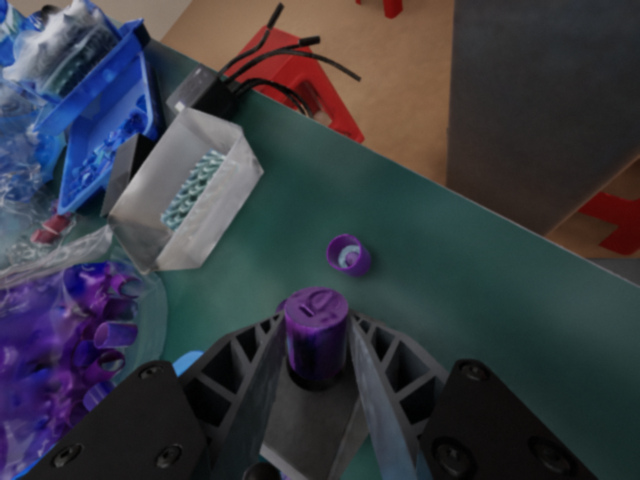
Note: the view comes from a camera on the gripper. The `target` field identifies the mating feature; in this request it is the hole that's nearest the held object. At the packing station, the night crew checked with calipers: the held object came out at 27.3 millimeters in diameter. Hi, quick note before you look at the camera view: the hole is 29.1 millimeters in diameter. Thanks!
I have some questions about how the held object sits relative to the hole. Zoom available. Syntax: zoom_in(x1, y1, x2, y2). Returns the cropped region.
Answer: zoom_in(250, 260, 420, 430)
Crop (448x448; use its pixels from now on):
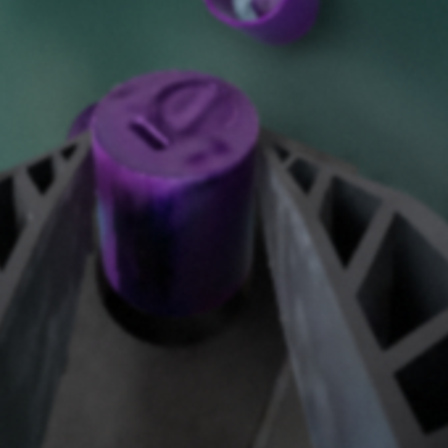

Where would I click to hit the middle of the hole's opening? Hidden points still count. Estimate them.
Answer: [173, 262]

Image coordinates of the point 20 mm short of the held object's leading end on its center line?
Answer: [175, 164]

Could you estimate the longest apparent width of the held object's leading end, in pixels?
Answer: 149

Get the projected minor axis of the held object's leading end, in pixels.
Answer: 126

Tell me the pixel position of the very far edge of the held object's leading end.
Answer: [175, 192]

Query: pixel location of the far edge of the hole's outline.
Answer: [172, 192]

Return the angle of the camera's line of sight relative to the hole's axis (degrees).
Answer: 29

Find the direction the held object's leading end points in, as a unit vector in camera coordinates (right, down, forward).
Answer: [0.01, 0.91, 0.41]

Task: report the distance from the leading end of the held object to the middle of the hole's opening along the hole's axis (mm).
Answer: 4

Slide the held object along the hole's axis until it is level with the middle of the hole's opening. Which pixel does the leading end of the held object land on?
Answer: [177, 260]

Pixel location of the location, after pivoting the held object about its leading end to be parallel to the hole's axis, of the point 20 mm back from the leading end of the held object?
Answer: [176, 182]

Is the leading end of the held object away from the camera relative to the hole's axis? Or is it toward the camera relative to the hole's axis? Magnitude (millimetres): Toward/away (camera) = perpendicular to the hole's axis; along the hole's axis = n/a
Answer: 0 mm

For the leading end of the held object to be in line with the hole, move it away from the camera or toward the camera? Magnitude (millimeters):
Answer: 0 mm

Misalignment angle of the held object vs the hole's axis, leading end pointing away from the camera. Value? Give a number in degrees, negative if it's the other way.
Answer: -11

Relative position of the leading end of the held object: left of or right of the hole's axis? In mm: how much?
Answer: 1 mm right

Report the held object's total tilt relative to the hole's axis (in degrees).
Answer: 11
